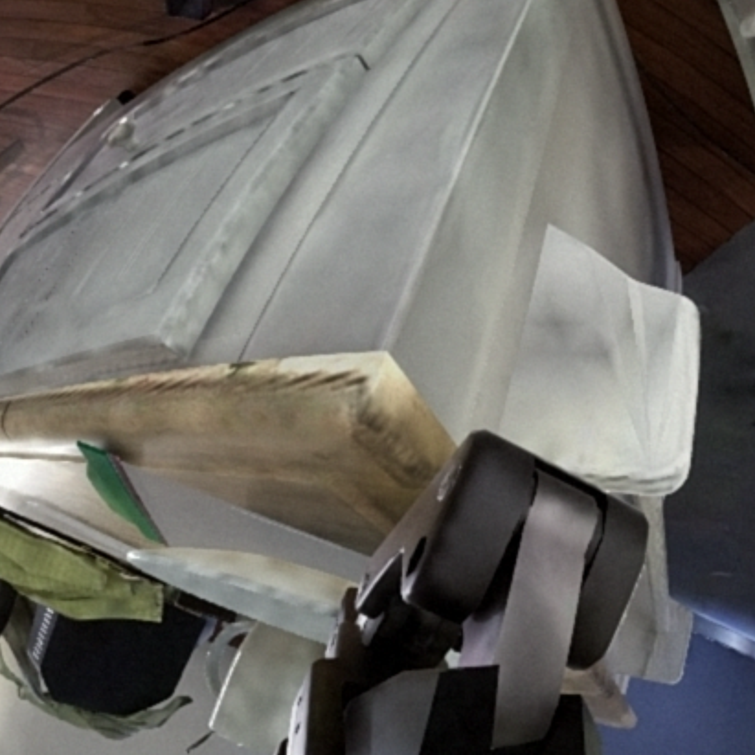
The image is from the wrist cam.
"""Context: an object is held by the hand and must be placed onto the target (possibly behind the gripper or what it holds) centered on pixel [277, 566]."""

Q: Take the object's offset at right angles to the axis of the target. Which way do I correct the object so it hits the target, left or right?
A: left

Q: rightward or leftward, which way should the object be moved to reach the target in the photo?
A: leftward

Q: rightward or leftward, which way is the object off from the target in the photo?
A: rightward
